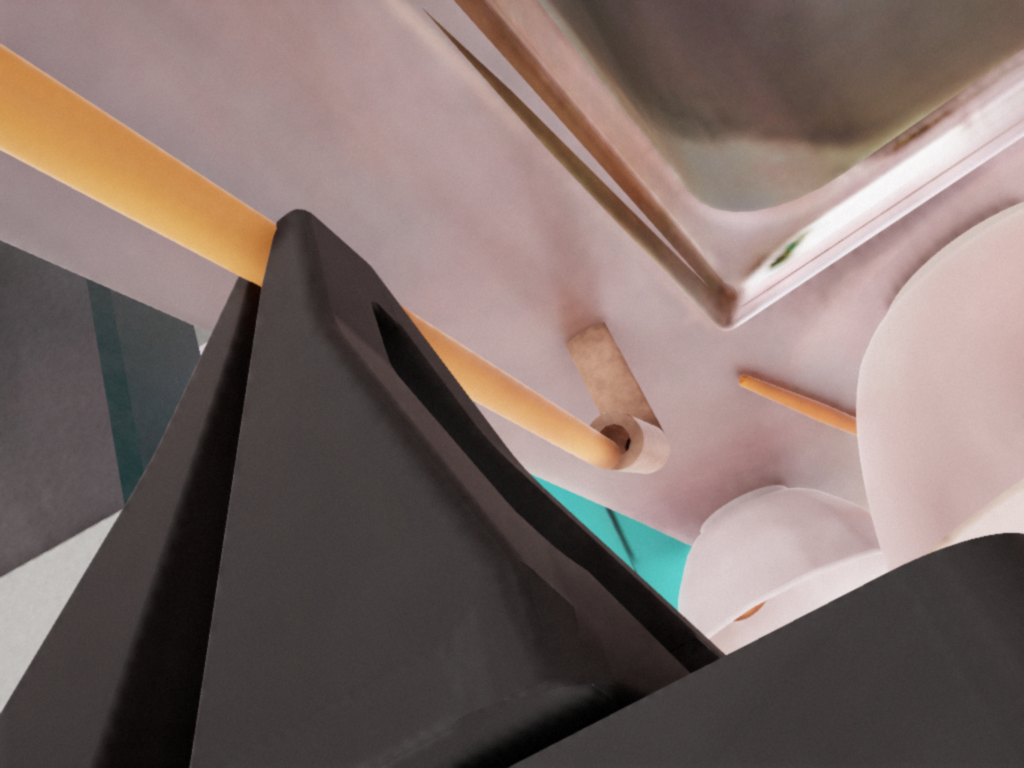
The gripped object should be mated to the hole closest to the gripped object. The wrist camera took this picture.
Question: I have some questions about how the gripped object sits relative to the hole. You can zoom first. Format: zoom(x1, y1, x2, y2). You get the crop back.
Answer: zoom(550, 400, 670, 520)
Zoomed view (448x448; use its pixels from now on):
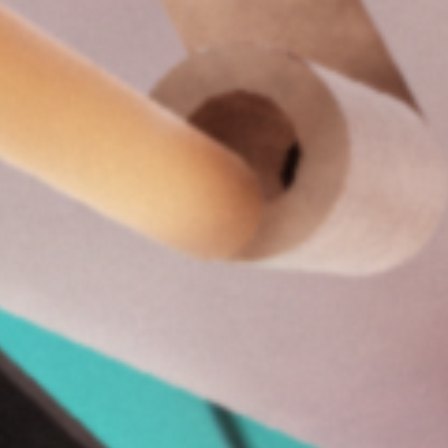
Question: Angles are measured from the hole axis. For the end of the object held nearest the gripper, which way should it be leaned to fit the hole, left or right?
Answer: right
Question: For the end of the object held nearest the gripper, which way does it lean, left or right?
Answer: left
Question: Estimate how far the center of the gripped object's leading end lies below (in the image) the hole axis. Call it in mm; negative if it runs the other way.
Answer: 4
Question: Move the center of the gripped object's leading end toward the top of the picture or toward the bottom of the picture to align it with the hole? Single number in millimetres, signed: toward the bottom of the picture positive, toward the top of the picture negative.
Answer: -4
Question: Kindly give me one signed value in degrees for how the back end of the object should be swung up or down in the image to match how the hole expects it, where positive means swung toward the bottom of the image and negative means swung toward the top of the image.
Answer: +8°
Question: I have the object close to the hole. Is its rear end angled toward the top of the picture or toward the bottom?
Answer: Top
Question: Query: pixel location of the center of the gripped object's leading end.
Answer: (214, 208)
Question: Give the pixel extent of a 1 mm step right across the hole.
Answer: 15.7
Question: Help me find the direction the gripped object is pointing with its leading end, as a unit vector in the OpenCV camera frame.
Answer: [0.39, 0.25, 0.89]
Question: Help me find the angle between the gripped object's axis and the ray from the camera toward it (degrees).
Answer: 20 deg
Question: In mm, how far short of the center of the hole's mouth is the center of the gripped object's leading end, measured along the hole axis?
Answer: Unclear when looking along the axis: probably 0 to 6 mm. A side view would settle it.
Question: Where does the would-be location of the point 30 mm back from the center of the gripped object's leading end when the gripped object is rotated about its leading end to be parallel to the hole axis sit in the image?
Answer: (108, 190)
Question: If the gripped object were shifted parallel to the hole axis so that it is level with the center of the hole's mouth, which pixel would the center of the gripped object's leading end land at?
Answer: (218, 208)
